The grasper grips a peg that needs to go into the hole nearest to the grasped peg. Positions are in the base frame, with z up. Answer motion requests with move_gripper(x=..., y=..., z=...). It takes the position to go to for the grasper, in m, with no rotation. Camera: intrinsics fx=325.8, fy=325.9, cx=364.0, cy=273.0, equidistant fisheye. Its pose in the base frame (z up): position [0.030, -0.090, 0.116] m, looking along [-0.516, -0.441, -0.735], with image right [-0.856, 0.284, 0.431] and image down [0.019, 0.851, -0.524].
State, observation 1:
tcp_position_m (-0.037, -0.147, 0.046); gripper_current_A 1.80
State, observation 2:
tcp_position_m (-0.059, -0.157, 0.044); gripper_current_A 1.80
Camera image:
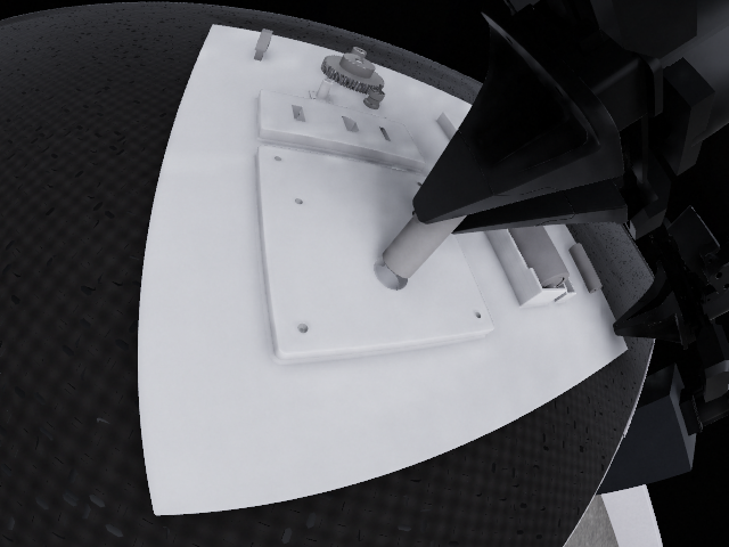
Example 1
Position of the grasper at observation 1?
(-0.037, -0.147, 0.046)
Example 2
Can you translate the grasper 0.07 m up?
move_gripper(x=-0.059, y=-0.157, z=0.114)
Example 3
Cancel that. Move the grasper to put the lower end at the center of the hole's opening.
move_gripper(x=-0.059, y=-0.156, z=0.039)
